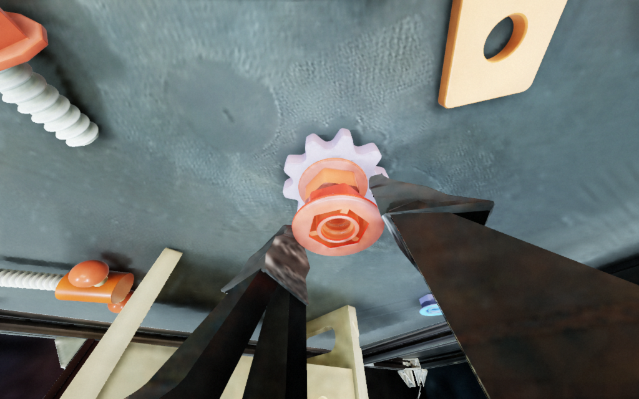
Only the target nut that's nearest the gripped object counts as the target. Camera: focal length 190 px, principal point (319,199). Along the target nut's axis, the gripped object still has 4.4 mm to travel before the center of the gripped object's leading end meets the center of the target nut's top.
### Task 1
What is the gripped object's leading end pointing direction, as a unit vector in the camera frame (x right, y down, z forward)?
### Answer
[-0.01, -0.66, 0.75]
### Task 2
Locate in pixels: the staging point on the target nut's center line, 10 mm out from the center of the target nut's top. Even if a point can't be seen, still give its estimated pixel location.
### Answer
(336,221)
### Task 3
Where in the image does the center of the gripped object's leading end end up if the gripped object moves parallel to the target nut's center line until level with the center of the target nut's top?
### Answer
(334,201)
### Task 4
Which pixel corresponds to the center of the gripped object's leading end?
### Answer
(335,208)
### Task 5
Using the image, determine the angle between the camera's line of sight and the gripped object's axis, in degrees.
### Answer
44 deg
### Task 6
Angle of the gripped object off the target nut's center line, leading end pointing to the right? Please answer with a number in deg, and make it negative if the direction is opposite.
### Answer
0
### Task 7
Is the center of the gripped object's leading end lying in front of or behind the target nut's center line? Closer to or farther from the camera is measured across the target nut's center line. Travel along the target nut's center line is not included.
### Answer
In front
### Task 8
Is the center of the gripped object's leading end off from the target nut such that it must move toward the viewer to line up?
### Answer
No
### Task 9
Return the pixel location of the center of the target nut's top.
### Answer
(334,205)
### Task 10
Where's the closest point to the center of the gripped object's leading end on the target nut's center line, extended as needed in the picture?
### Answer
(335,211)
